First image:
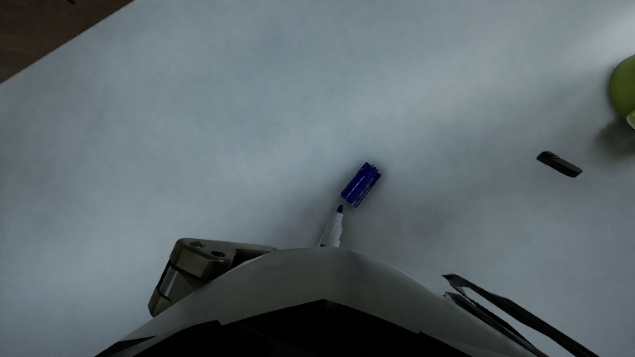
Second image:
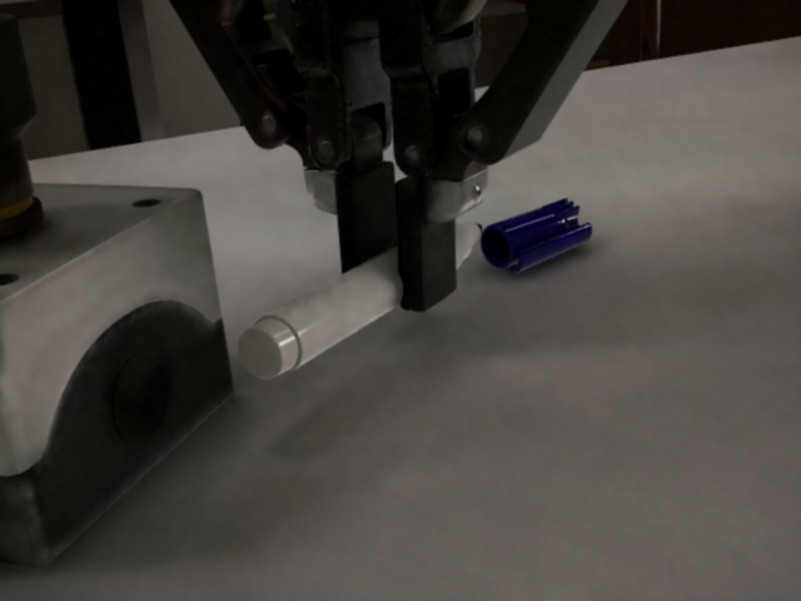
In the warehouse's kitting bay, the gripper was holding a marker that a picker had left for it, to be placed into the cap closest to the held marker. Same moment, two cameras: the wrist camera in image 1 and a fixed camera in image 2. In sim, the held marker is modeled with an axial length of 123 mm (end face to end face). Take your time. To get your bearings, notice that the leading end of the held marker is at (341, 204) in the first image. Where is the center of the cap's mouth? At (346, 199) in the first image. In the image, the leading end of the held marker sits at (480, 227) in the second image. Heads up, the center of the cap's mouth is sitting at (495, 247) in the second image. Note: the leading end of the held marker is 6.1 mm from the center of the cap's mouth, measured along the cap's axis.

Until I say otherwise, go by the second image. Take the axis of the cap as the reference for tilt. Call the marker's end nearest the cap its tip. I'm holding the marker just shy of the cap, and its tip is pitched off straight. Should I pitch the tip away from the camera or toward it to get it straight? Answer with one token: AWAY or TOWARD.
TOWARD
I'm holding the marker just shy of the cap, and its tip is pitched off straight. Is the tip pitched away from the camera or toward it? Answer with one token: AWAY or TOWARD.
AWAY
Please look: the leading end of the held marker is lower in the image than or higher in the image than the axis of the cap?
Higher
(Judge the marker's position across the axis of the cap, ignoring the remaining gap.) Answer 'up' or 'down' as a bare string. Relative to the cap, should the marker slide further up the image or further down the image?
down
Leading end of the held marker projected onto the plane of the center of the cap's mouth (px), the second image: (493, 222)
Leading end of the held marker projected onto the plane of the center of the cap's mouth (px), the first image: (346, 198)
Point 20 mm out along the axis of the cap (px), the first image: (331, 217)
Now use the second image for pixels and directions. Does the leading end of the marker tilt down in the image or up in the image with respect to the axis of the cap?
Up
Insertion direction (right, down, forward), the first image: [0.64, -0.76, 0.08]
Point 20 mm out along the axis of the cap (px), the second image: (452, 263)
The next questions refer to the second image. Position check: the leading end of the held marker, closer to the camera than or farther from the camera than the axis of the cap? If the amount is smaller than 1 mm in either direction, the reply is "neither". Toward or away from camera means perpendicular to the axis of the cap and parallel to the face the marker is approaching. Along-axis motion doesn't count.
Closer
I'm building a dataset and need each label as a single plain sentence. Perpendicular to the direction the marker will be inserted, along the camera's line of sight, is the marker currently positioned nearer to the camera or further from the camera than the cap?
It is positioned nearer to the camera.
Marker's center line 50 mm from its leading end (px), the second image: (408, 268)
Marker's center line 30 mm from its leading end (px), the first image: (330, 239)
